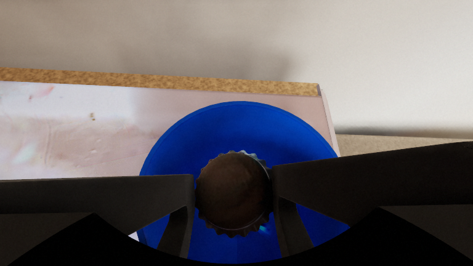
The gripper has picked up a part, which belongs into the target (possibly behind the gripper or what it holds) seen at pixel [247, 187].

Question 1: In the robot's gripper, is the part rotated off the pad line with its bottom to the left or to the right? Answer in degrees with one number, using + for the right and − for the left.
11

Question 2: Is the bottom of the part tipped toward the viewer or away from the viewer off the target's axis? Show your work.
Bottom at [234, 190]
10 mm back along its center line: [228, 185]
If it were straight, that would be at [236, 182]
The difference has a component of 4.9 px toward the viewer
At about 2.76 px/mm, that's 4.9 / 2.76 = 1.8 mm
Its rear end leans asin(1.8 / 10) = 10° that way, so its bottom points away from the viewer
Final answer: Away

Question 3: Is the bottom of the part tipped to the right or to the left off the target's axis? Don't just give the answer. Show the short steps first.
Bottom at [234, 190]
10 mm back along its center line: [228, 185]
If it were straight, that would be at [236, 182]
The difference has a component of 6.5 px to the left
At about 2.85 px/mm, that's 6.5 / 2.85 = 2.3 mm
Its rear end leans asin(2.3 / 10) = 13° that way, so its bottom points to the right
Final answer: Right

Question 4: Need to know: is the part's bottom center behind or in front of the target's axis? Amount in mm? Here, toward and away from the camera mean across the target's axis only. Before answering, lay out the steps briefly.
Bottom at [234, 190], target at [247, 187]
Gap along the axis ≈ 11.5 mm
Pushed straight in, it lands at [232, 198]
Its miss has a component of 14.9 px toward the viewer
Scale that way ≈ 2.26 px/mm
Offset = 14.9 / 2.26 = 6.6 mm
Final answer: In front, 6.6 mm
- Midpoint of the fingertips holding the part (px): [232, 187]
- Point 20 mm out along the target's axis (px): [253, 171]
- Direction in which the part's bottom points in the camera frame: [0.20, 0.40, 0.90]
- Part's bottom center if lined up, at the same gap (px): [250, 179]
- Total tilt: 17°
